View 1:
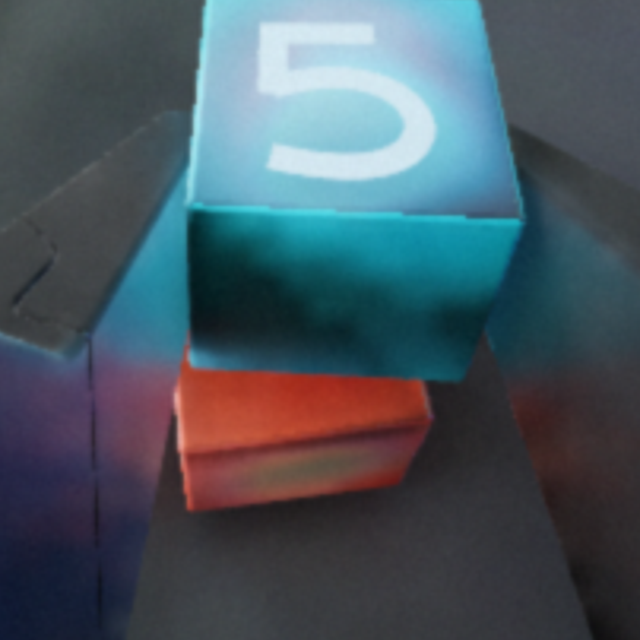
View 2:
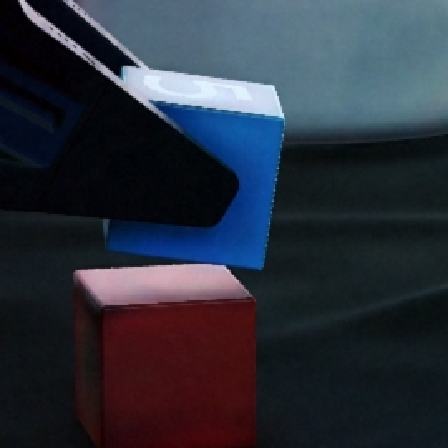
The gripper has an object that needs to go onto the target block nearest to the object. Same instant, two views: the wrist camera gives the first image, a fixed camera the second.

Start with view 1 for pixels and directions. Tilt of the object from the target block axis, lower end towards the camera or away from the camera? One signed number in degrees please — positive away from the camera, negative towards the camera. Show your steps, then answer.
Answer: If it were straight, the object would be seen about 26° from end-on
It's seen about 34° from end-on
Its rear end leans 34 - 26 = 8° away from the camera, so its lower end points towards the camera
Final answer: -8

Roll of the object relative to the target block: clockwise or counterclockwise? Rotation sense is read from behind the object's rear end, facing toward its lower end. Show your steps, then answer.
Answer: Across its lower end, its midline runs from (198, 252) to (448, 264)
Matched to the target block, that would run from (198, 270) to (444, 247)
So it's rolled about 9° clockwise
Final answer: Clockwise

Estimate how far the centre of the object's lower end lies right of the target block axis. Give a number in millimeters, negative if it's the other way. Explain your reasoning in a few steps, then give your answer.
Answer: Lower end at (323, 258), target block at (289, 312)
Gap along the axis ≈ 9.0 mm
Pushed straight on, it lands at (317, 289)
Its miss has a component of 24.5 px right
Scale that way ≈ 8.0 px/mm
Offset = 24.5 / 8.0 = 3.1 mm
Final answer: 3.1

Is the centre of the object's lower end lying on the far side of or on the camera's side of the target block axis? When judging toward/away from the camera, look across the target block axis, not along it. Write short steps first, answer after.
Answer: View 1: lower end at (323, 258), target block at (289, 312)
View 2: lower end at (180, 242), target block at (163, 283)
Let g be the gap along the axis, d the offset away from view 1's camera, and s the offset to the right in view 1
s ≈ 3.1 mm
In view 1 it looks 6.7 mm out along the axis: 0.38 g + 0.93 d - 0.03 s = 6.7
In view 2 it looks 7.9 mm out along the axis: 0.97 g - 0.03 d - 0.25 s = 7.9
Solving: g = 9.1 mm, d = 3.6 mm
Final answer: Far side
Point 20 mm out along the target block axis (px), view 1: (298, 240)
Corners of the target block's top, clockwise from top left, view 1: (160, 216), (382, 192), (437, 422), (178, 455)
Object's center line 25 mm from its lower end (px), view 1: (344, 120)
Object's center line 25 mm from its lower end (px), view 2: (198, 115)
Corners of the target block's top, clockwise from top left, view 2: (71, 268), (223, 260), (257, 298), (100, 307)
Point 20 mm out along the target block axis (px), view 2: (163, 182)
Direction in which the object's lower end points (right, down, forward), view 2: [-0.16, 0.95, 0.25]
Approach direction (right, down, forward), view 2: [-0.02, 0.97, 0.26]
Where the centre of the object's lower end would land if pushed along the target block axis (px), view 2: (180, 287)
